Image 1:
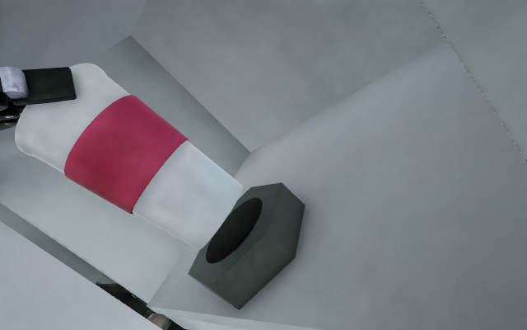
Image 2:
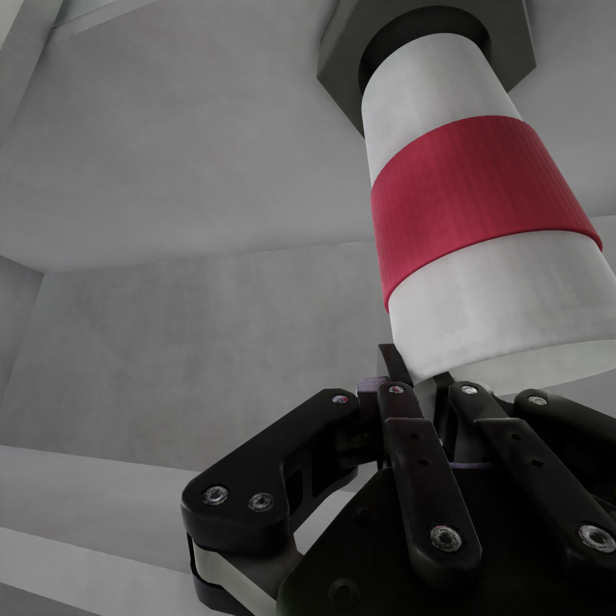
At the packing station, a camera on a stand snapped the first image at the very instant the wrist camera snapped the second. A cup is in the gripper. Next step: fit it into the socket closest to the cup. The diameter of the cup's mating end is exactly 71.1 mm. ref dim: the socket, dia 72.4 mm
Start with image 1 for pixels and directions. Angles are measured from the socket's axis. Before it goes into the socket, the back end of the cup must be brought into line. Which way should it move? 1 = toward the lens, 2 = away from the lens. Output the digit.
1
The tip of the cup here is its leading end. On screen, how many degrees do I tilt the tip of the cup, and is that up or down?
5.8°, down
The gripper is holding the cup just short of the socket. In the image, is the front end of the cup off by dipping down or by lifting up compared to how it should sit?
up
